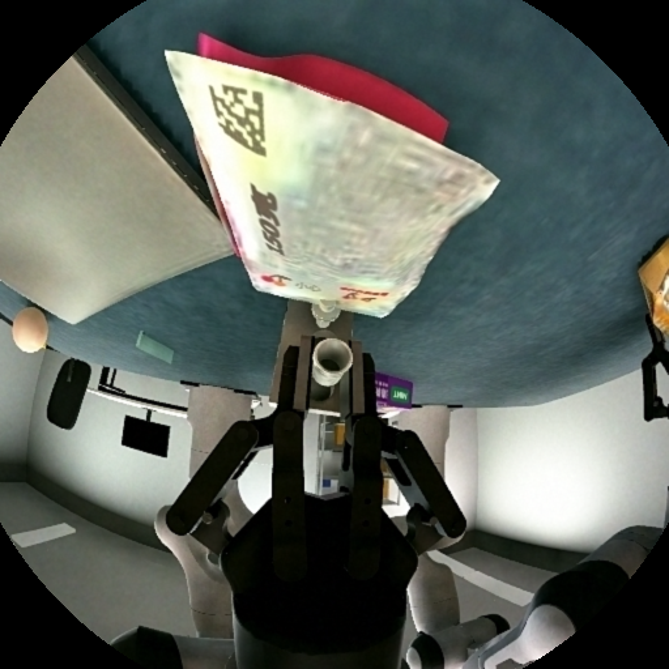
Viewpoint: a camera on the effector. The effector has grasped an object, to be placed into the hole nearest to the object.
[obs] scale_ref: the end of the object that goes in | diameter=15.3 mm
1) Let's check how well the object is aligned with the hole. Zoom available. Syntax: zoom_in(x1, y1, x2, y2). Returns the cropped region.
zoom_in(250, 310, 390, 450)
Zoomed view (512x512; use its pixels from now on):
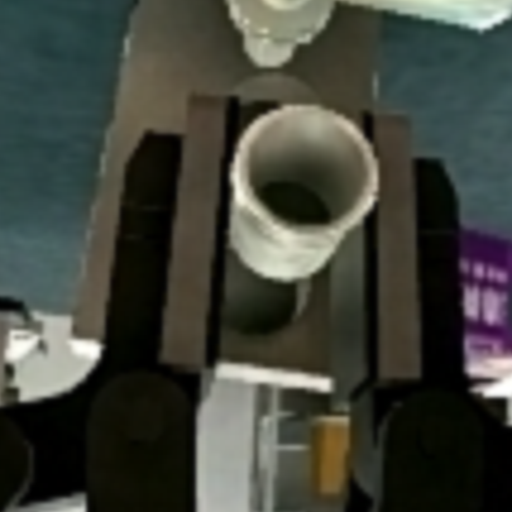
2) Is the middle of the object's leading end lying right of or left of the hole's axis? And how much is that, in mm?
0 mm
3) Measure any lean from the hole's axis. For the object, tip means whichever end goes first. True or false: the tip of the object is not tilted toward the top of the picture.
True
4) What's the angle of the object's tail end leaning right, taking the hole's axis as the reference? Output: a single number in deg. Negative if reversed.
0
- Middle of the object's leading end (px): (282, 232)
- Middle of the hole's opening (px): (254, 281)
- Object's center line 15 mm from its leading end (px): (298, 191)
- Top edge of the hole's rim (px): (255, 227)
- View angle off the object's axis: 22 deg
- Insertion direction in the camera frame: [-0.17, 0.39, 0.90]
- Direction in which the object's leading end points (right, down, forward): [-0.16, 0.48, 0.86]
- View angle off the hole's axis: 14 deg
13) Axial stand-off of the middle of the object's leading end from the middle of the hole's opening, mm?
Hard to tell from nearly end-on: about 21 to 39 mm. A side view would help.
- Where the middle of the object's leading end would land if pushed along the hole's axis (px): (255, 281)
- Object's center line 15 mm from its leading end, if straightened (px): (299, 201)
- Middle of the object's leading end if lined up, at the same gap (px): (281, 232)
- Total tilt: 5 deg
